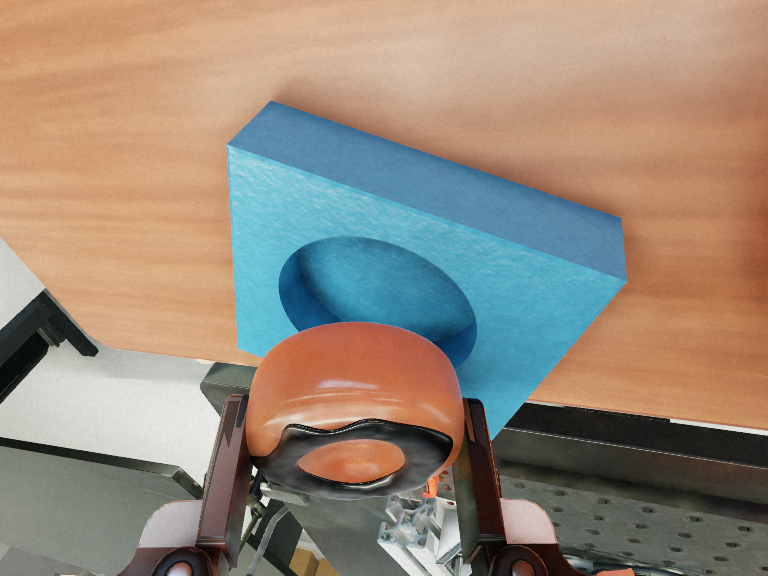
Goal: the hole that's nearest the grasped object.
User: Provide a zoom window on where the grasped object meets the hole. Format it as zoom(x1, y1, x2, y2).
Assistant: zoom(170, 110, 560, 500)
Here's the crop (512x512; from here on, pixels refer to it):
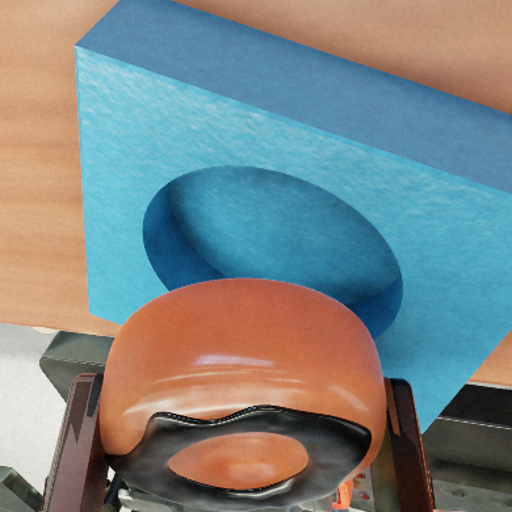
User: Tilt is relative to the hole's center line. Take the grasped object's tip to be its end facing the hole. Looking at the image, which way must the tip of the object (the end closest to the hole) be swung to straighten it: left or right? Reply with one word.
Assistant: right
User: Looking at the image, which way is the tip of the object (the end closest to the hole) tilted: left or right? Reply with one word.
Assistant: left
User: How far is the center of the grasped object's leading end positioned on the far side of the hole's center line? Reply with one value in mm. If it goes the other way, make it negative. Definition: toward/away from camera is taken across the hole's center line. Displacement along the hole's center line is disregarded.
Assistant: +13
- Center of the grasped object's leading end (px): (245, 356)
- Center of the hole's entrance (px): (267, 272)
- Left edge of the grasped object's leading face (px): (115, 340)
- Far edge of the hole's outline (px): (241, 340)
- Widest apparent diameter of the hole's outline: 272 px
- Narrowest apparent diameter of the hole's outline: 171 px
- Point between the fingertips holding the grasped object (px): (244, 378)
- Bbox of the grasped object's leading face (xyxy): [115, 273, 372, 418]
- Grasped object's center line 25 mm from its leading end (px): (243, 461)
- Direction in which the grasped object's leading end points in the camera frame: [-0.03, -0.72, 0.70]
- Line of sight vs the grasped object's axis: 56.6 degrees
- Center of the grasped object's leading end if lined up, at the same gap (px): (248, 321)
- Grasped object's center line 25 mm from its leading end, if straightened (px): (206, 457)
